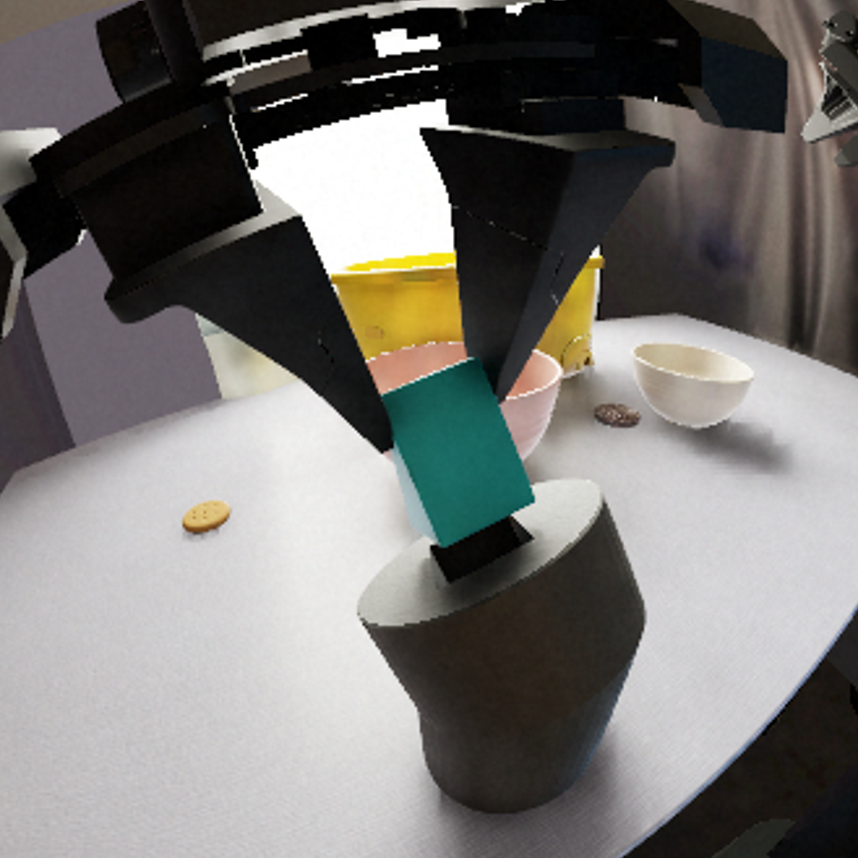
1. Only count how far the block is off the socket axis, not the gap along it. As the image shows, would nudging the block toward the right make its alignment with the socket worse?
Yes
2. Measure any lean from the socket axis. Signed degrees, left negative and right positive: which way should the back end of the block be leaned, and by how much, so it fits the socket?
-4.6°
